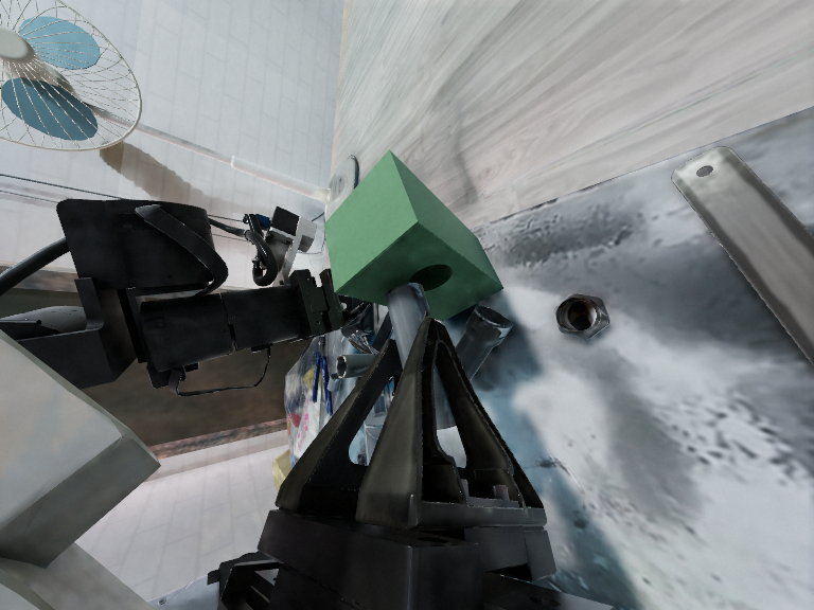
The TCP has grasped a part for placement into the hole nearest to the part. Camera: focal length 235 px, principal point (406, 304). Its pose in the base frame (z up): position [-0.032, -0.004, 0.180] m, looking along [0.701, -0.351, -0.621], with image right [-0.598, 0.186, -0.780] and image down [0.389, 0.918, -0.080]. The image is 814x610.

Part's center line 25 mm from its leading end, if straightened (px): (415, 331)
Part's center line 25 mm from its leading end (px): (415, 332)

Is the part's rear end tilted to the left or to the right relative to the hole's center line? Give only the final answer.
Left

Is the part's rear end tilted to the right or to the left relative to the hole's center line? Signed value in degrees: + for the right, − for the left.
-1.6

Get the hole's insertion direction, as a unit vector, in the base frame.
[0.12, -0.99, 0.00]
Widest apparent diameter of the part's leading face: 39 px
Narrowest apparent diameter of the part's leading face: 15 px
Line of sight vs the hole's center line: 60.0°
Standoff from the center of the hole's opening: 2.7 mm
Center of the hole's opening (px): (430, 279)

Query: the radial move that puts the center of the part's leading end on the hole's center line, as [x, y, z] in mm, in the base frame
[-10.9, -1.4, -12.5]

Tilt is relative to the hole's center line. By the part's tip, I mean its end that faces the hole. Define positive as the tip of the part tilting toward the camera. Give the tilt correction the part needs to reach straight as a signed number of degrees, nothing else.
-6.6
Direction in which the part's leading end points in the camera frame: [-0.25, -0.91, 0.33]

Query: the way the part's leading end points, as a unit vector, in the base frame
[0.03, -1.00, 0.07]
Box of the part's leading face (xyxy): [384, 281, 422, 299]

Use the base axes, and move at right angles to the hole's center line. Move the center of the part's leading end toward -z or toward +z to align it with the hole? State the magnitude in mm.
12.5 mm -z
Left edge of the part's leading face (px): (385, 296)

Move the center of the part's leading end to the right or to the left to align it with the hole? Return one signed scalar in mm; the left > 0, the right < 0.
-16.5

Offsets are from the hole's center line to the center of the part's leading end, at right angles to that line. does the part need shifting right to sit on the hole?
yes
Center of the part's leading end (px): (403, 290)
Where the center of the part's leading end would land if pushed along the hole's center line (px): (402, 286)
